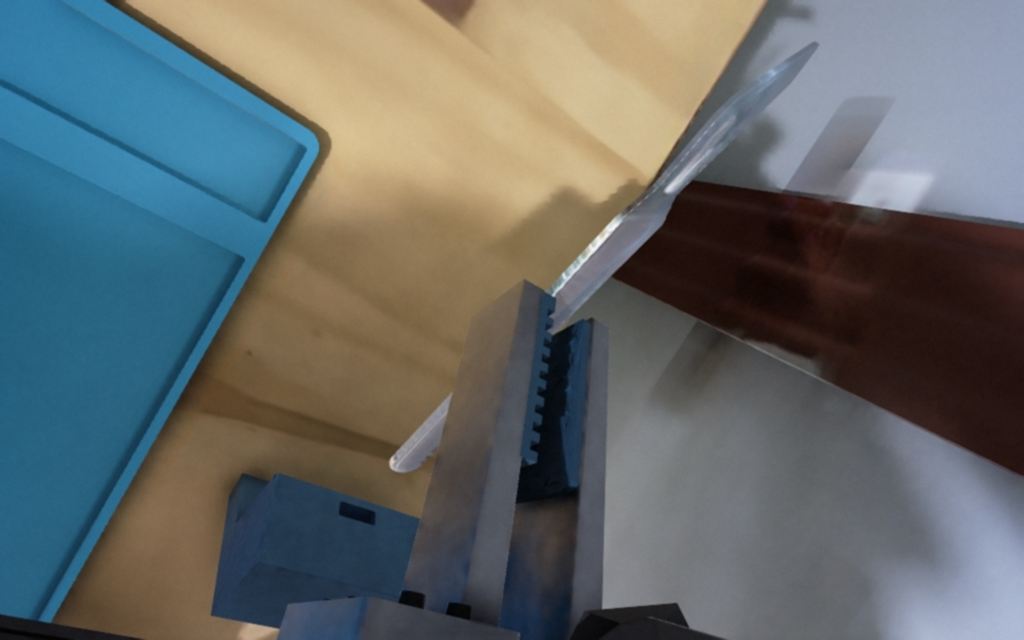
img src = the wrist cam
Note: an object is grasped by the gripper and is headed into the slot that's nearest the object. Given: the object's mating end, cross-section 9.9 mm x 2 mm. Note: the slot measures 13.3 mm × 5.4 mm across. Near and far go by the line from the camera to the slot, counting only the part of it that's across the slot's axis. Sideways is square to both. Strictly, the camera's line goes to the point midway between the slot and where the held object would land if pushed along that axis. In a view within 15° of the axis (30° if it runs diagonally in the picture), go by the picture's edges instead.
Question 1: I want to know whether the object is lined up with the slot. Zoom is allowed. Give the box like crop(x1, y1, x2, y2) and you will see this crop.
crop(300, 380, 490, 570)
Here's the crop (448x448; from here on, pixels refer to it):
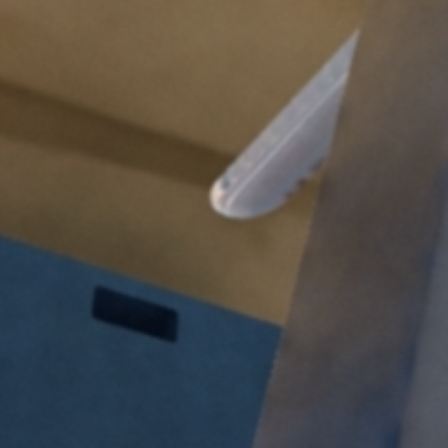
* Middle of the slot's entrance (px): (136, 314)
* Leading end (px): (229, 211)
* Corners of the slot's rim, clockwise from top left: (94, 284), (178, 311), (176, 344), (91, 318)
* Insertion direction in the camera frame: [-0.62, 0.68, 0.39]
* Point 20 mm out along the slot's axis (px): (212, 233)
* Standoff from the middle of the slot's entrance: 26 mm
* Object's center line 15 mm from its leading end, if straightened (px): (293, 143)
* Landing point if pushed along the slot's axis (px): (128, 319)

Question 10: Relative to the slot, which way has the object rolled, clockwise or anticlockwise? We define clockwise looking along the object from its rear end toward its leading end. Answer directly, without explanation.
Anticlockwise

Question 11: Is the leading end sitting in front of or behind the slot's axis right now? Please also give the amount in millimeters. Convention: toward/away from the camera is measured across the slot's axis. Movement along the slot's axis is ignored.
2 mm in front

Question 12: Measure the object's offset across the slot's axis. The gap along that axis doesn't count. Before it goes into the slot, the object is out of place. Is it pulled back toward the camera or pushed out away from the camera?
Pulled back

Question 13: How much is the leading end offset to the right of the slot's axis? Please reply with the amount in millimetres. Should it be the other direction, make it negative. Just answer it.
0

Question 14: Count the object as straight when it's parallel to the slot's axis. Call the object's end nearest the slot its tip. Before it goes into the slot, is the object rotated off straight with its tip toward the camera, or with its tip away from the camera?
It's rotated with its tip away from the camera.

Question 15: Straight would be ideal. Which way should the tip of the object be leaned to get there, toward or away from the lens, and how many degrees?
Toward the lens, 6°
